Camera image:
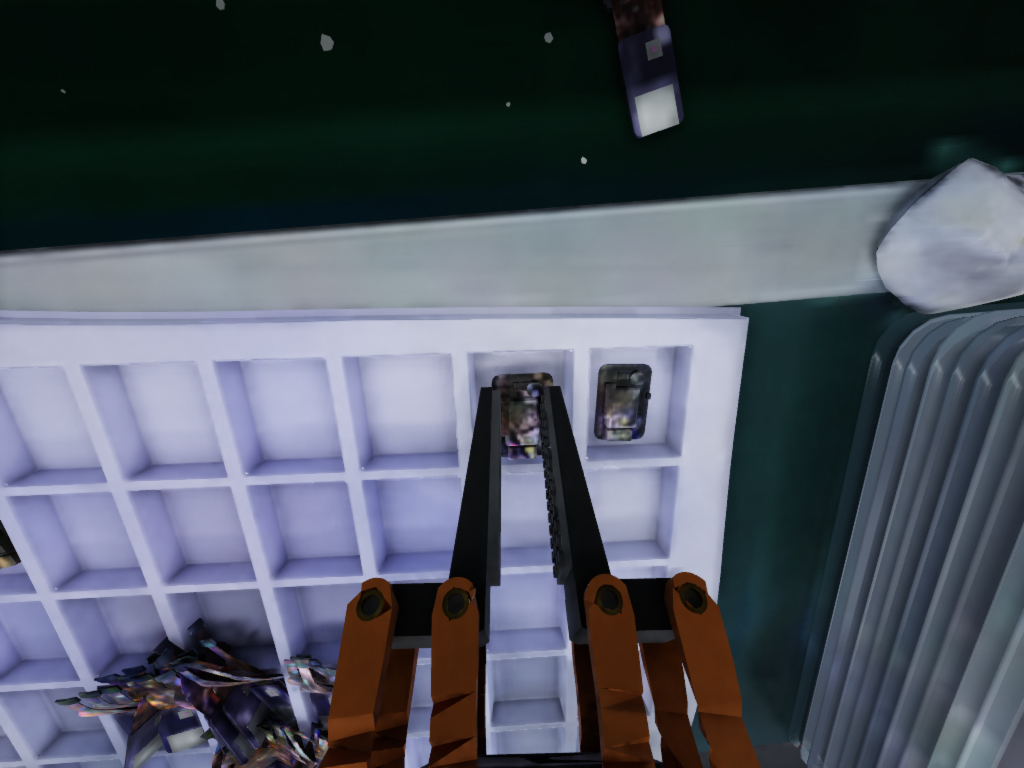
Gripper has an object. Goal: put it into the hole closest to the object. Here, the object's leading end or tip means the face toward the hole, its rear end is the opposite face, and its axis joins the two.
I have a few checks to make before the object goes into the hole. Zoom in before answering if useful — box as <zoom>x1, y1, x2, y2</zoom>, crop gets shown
<zoom>420, 310, 660, 550</zoom>
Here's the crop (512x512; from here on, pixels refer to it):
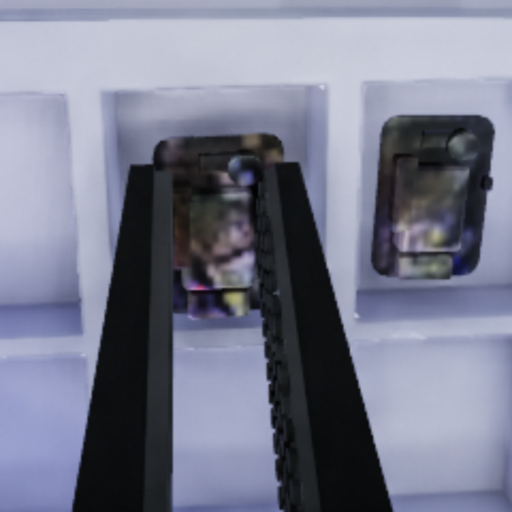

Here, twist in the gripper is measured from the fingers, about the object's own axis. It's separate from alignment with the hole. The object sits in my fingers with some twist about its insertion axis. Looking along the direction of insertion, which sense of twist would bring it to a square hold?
Clockwise

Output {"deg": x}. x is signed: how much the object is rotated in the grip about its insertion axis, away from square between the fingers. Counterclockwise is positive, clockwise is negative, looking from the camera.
{"deg": 2}

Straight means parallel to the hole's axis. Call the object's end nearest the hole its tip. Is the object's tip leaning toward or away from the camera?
It's leaning toward the camera.

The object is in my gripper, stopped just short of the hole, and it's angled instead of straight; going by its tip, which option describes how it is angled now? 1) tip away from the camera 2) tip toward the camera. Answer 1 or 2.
2
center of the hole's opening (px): [217, 213]
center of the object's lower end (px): [220, 225]
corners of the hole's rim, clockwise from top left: [100, 90], [329, 83], [323, 324], [115, 333]
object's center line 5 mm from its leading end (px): [222, 236]
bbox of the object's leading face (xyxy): [151, 130, 283, 312]
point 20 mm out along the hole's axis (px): [225, 248]
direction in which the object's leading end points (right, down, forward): [-0.04, -0.33, 0.94]
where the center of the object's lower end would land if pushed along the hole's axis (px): [218, 214]
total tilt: 4 degrees
